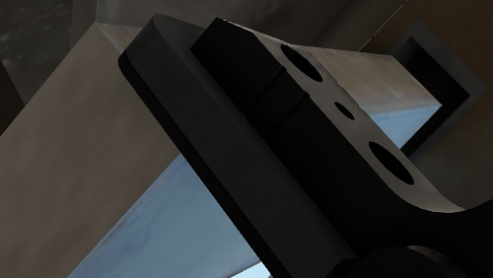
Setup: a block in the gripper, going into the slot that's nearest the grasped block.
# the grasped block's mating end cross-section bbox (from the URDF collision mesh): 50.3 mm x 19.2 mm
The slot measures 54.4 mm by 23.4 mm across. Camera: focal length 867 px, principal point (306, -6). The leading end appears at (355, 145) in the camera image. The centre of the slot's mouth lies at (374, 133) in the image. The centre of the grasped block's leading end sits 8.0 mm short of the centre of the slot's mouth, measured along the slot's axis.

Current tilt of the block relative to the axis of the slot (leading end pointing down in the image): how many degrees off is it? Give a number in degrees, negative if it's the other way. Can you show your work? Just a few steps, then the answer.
Leading end at (355, 145)
50 mm back along its center line: (291, 160)
If it were straight, that would be at (291, 158)
The difference has a component of 1.9 px down in the image
At about 4.54 px/mm, that's 1.9 / 4.54 = 0.4 mm
Its tail end leans asin(0.4 / 50) = 0° that way
Answer: 0
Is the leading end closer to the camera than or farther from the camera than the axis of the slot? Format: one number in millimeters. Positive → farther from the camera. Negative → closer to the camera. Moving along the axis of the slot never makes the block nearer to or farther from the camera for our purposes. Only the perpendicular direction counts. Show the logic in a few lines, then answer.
Leading end at (355, 145), slot at (374, 133)
Gap along the axis ≈ 8.0 mm
Pushed straight in, it lands at (363, 143)
Its miss has a component of 12.7 px farther from the camera
Scale that way ≈ 3.36 px/mm
Offset = 12.7 / 3.36 = 3.8 mm
Answer: 3.8
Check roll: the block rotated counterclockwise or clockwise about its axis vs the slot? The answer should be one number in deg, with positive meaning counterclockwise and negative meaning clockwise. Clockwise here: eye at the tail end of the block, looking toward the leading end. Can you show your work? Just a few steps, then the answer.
Across its leading end, its midline runs from (332, 120) to (379, 170)
Matched to the slot, that would run from (332, 120) to (379, 170)
So it's rolled about 0°
Answer: 0
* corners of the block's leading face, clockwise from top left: (392, 56), (442, 105), (318, 233), (273, 182)
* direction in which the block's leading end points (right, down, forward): [0.34, 0.09, 0.94]
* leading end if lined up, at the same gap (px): (366, 134)
